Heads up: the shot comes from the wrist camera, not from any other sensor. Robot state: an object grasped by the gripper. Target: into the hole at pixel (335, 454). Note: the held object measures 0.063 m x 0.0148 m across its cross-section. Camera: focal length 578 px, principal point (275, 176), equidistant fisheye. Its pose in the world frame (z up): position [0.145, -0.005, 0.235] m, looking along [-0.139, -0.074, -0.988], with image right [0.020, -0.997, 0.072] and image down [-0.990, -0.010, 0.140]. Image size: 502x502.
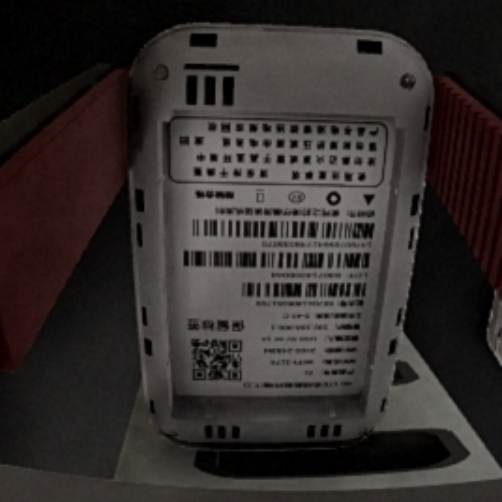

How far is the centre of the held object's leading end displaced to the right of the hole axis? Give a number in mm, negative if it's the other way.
-19.7

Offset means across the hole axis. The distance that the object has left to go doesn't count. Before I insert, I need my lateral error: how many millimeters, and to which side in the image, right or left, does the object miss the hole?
19.7 mm, left

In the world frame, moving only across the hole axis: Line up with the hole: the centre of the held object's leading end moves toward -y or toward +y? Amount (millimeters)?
19.7 mm -y

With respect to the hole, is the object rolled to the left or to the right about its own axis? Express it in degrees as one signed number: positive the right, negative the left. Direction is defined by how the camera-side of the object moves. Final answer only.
0

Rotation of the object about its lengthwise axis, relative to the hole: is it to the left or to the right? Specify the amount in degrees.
0°

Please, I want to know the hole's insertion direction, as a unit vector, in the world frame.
[-1.00, 0.02, 0.00]

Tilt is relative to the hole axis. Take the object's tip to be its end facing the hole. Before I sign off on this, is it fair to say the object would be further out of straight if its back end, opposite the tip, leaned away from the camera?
No

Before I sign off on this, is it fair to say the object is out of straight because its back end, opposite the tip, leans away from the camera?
No

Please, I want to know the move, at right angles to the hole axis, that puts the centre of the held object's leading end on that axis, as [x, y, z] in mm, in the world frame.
[-0.4, -19.7, 1.5]

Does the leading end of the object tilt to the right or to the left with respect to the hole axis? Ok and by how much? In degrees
1° left

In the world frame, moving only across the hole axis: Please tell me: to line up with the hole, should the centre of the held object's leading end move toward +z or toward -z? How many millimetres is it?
1.5 mm +z

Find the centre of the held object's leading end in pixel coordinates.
(265, 440)

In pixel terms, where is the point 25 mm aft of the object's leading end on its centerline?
(268, 371)

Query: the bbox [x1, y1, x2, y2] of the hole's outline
[216, 432, 450, 475]

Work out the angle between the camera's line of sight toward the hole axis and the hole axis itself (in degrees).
55

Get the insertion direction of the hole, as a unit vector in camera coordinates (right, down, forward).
[-0.04, 0.99, 0.14]

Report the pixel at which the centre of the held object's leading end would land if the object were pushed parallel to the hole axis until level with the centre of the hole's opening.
(264, 452)

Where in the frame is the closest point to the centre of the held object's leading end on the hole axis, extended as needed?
(336, 442)
